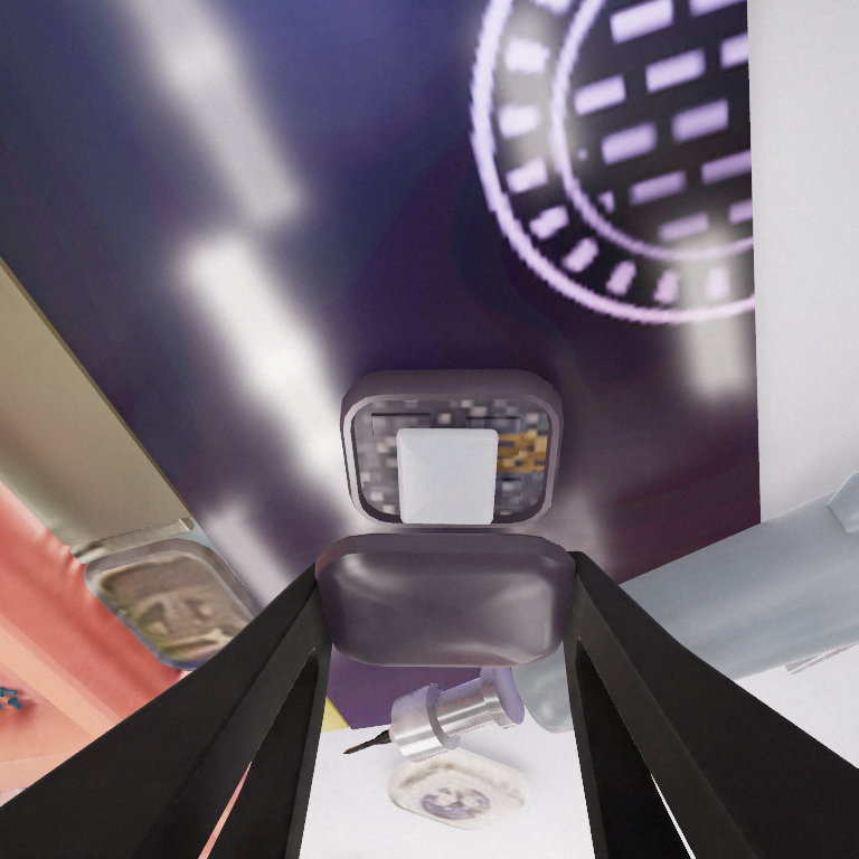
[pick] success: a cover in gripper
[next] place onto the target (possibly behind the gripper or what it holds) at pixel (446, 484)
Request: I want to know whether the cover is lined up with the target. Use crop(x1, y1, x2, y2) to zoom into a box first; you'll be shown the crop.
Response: crop(210, 340, 640, 770)
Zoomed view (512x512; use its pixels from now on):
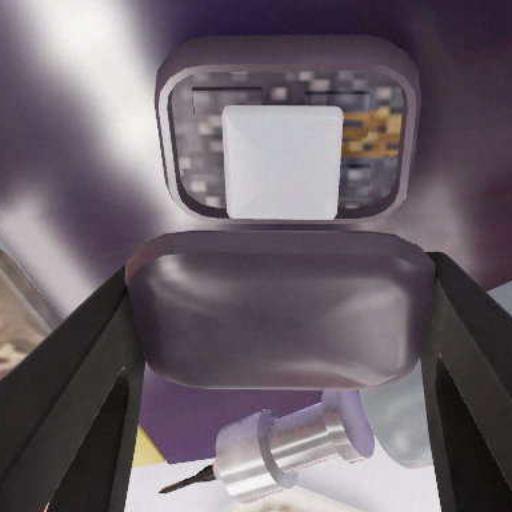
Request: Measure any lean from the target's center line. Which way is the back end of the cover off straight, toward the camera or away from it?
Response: Away from the camera, by 4.7°.
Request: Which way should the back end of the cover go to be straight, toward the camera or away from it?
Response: Toward the camera, by 4.7°.
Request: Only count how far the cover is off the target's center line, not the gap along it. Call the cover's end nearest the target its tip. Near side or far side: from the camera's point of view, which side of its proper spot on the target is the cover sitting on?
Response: Far side
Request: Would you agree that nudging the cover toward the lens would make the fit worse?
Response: No
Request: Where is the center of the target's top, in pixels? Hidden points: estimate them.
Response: [282, 171]
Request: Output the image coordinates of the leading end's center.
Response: [280, 308]
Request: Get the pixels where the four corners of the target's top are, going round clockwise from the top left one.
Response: [220, 114], [344, 115], [337, 223], [225, 221]
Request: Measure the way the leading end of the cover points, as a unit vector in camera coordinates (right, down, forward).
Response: [0.02, -0.65, 0.76]
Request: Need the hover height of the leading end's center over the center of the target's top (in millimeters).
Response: 26.5
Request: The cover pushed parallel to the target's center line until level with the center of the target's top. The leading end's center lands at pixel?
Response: [281, 186]
